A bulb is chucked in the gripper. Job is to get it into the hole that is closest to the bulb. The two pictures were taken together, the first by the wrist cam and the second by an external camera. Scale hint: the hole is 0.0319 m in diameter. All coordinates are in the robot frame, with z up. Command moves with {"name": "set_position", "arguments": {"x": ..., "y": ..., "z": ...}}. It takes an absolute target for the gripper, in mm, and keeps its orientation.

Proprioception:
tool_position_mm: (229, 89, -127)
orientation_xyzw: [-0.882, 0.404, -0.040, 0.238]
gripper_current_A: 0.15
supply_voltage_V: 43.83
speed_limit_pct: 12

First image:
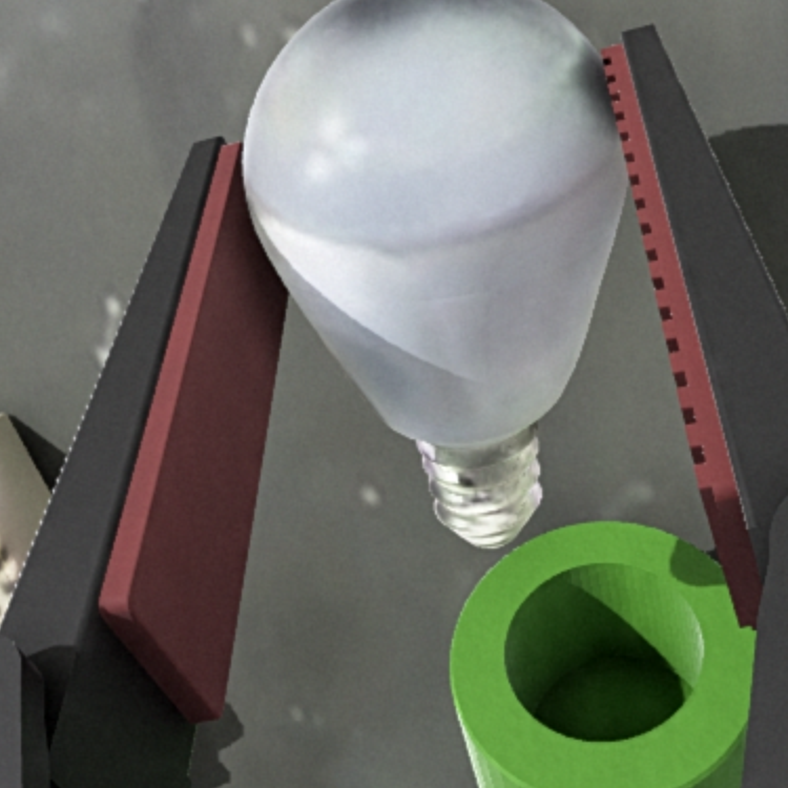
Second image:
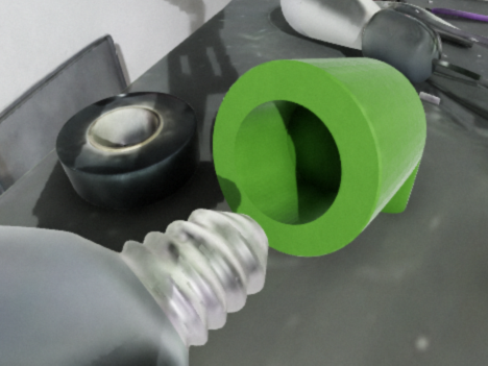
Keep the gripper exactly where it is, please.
{"name": "set_position", "arguments": {"x": 229, "y": 89, "z": -127}}
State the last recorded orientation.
[-0.882, 0.404, -0.040, 0.238]
